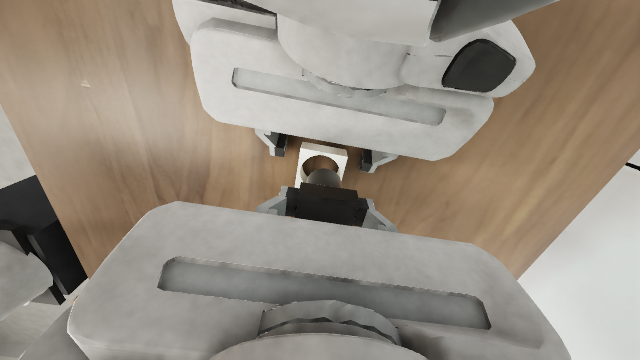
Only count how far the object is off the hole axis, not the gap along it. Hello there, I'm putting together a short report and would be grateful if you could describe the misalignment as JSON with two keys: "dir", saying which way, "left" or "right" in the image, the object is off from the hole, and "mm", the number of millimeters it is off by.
{"dir": "right", "mm": 5}

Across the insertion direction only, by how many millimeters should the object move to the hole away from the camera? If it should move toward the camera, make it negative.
-10 mm
